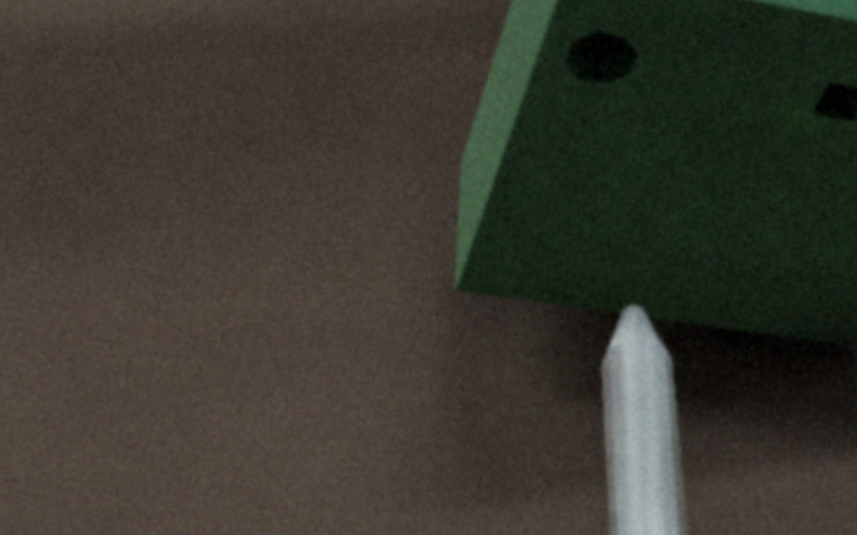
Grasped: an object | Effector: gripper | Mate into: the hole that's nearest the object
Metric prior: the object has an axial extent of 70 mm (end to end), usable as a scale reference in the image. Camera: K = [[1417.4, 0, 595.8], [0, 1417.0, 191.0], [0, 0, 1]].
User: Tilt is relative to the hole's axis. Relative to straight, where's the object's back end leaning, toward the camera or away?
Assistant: It's leaning toward the camera.

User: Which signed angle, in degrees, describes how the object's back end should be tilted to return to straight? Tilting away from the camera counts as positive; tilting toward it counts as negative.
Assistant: +4°

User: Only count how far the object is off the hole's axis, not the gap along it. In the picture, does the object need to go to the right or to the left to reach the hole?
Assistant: It needs to go to the left.
